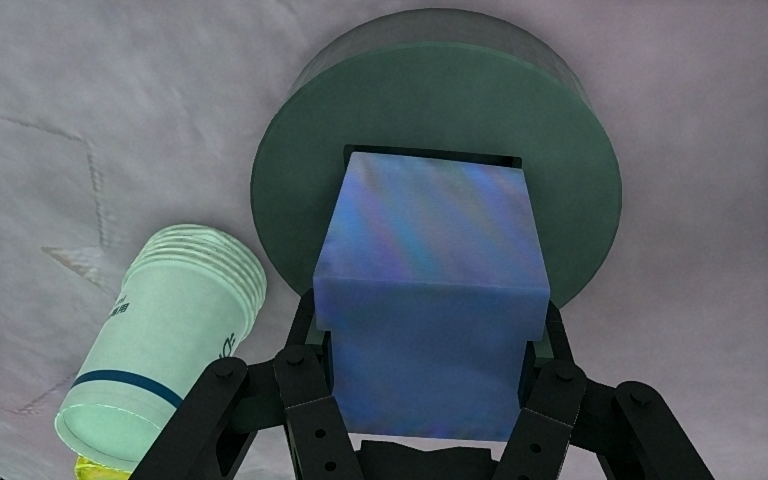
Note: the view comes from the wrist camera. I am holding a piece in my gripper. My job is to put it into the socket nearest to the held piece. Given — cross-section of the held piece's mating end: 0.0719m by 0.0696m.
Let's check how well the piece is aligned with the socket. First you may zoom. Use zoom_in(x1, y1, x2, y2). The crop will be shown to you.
zoom_in(260, 30, 630, 400)
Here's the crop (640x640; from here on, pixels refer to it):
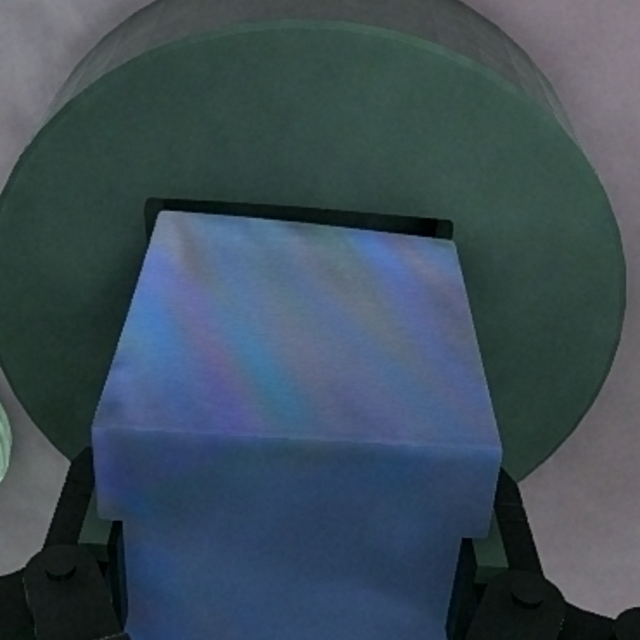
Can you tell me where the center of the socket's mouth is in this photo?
(292, 338)
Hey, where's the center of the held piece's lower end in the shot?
(295, 354)
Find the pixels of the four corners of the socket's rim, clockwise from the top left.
(144, 197), (464, 213), (418, 456), (156, 438)
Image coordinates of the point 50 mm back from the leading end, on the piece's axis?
(294, 486)
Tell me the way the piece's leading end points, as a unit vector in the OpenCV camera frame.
[0.08, -0.54, 0.84]
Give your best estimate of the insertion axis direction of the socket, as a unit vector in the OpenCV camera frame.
[0.10, -0.61, 0.78]
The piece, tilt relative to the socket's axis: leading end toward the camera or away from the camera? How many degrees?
away, 5°
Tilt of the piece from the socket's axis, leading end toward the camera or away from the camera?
away
